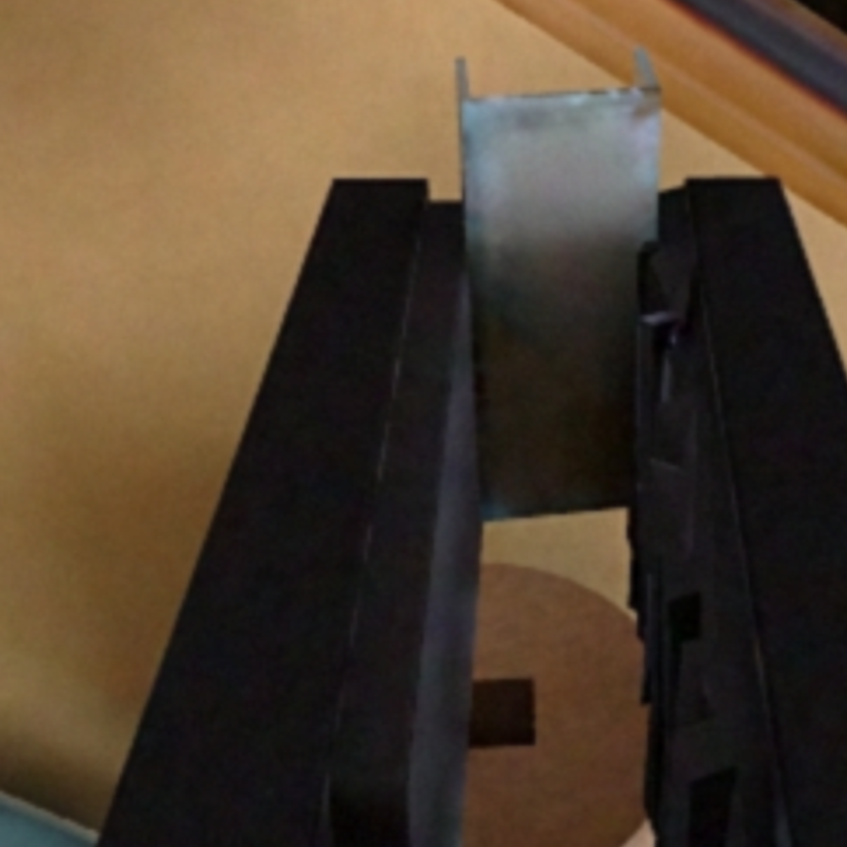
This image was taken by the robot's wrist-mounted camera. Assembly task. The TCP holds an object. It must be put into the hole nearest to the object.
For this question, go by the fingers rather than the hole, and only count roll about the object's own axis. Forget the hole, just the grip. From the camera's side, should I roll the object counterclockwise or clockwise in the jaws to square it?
clockwise
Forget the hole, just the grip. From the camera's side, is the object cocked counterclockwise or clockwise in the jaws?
counterclockwise
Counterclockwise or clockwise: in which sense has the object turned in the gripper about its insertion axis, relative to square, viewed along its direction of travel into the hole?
Counterclockwise
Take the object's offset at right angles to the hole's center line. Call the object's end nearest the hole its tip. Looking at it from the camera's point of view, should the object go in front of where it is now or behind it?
behind
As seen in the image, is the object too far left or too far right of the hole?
Too far right
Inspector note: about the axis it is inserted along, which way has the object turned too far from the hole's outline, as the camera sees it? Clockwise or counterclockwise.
counterclockwise
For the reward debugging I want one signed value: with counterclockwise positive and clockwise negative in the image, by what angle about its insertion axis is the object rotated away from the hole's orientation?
4°
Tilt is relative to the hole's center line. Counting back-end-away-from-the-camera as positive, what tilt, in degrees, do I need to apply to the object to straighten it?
4 degrees
